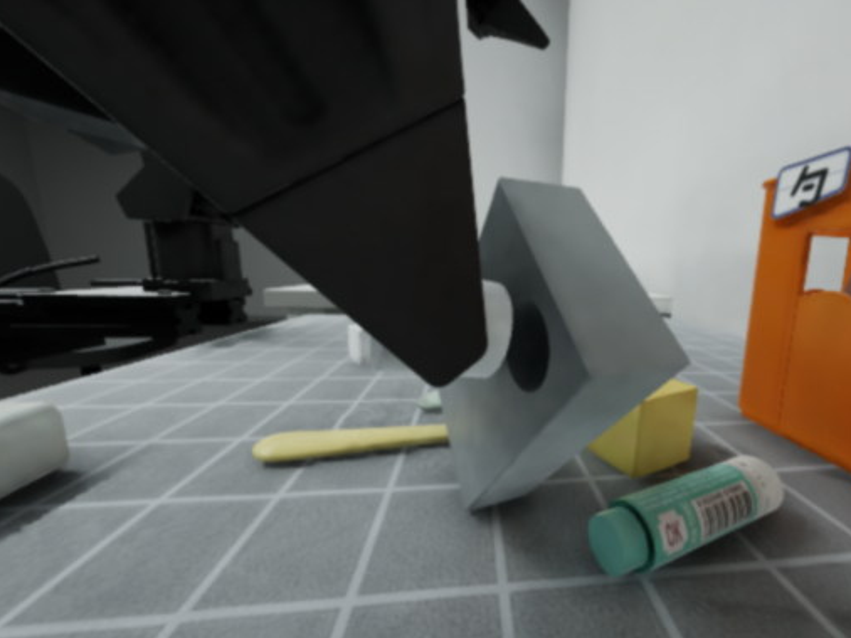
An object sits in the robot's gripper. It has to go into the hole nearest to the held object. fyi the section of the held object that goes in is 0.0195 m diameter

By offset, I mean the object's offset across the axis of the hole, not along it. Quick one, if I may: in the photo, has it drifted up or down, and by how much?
Up, 3.7 mm
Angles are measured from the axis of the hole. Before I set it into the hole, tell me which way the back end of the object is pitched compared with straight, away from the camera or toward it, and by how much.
Toward the camera by 3°
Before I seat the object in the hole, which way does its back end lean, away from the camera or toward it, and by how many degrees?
Toward the camera, by 3 degrees.
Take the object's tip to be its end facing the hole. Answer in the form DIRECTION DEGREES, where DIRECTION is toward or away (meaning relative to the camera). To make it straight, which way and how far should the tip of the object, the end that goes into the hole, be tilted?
toward 3
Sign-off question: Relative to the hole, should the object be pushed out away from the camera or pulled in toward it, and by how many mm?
Out away from the camera, 2.6 mm
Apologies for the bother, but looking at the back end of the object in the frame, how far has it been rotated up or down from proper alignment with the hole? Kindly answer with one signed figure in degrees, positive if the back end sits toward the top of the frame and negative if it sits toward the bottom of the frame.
+10°
